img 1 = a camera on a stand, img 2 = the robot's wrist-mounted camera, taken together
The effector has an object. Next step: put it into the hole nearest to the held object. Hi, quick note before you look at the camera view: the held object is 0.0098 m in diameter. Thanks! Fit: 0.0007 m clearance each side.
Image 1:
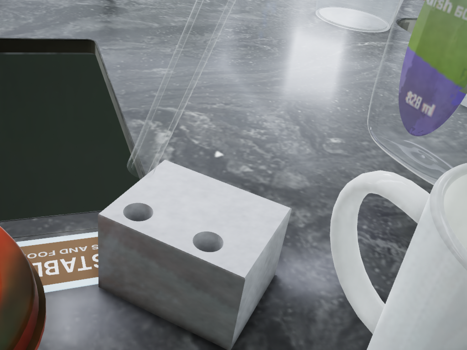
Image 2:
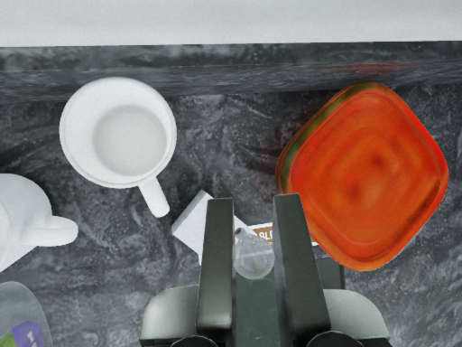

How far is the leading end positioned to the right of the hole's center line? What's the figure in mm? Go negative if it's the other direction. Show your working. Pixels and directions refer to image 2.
Leading end at (245, 238), hole at (240, 233)
Gap along the axis ≈ 19.6 mm
Pushed straight in, it lands at (240, 233)
Its miss has a component of 0.1 px to the left
Scale that way ≈ 1.05 px/mm
Offset = 0.1 / 1.05 = 0.1 mm
So: -0.1

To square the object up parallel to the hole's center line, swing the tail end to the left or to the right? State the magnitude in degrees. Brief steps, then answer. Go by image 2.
Leading end at (245, 238)
50 mm back along its center line: (246, 239)
If it were straight, that would be at (263, 254)
The difference has a component of 16.4 px to the left
At about 1.34 px/mm, that's 16.4 / 1.34 = 12.2 mm
Its tail end leans asin(12.2 / 50) = 14° that way, so its leading end points to the right
So: right, 14°

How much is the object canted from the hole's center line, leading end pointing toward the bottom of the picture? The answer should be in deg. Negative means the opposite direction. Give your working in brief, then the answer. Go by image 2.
Leading end at (245, 238)
50 mm back along its center line: (246, 239)
If it were straight, that would be at (263, 254)
The difference has a component of 14.4 px toward the top of the picture
At about 1.39 px/mm, that's 14.4 / 1.39 = 10.4 mm
Its tail end leans asin(10.4 / 50) = 12° that way, so its leading end points toward the bottom of the picture
So: 12
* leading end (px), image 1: (140, 168)
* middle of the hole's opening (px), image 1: (138, 211)
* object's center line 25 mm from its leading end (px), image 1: (163, 116)
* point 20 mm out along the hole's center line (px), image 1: (140, 167)
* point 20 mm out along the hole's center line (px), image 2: (245, 238)
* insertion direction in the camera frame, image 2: [-0.21, -0.03, 0.98]
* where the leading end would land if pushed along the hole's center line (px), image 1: (138, 211)
